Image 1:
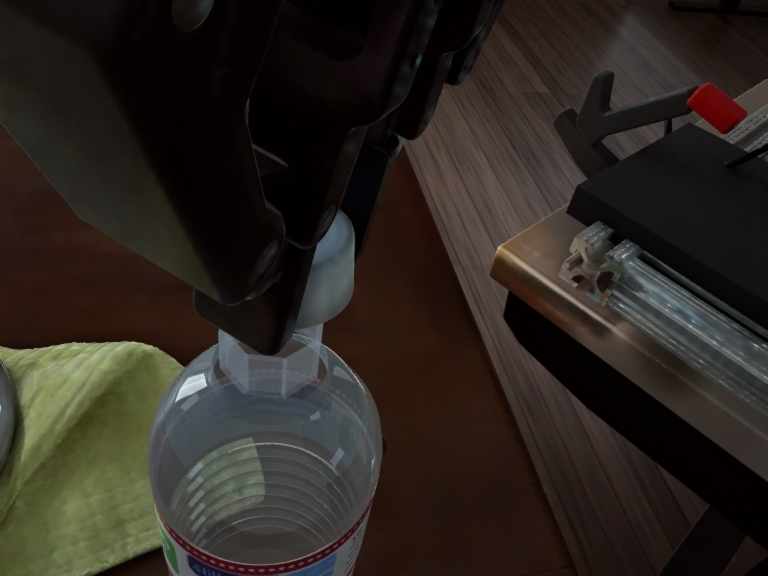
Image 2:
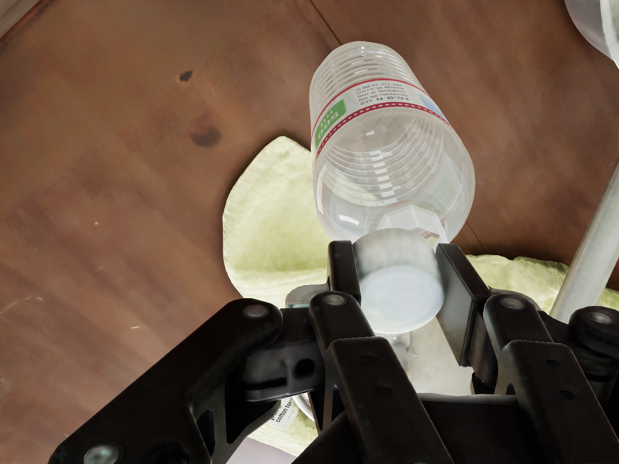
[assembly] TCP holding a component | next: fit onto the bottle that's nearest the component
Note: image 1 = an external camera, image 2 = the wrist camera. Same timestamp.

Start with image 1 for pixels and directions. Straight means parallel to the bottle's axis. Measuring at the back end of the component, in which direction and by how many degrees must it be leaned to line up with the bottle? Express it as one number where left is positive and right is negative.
-4°
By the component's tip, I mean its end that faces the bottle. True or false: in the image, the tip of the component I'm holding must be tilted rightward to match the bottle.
False
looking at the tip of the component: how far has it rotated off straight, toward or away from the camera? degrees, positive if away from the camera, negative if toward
-2°
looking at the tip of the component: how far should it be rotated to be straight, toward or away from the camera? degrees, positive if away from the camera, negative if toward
+2°
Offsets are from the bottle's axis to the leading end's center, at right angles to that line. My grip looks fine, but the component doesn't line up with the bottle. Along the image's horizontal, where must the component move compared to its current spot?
To the left of it.
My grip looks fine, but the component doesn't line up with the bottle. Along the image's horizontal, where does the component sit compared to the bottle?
To the right of it.
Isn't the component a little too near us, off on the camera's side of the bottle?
No
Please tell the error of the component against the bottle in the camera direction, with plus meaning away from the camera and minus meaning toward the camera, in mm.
+9 mm
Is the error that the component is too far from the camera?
Yes
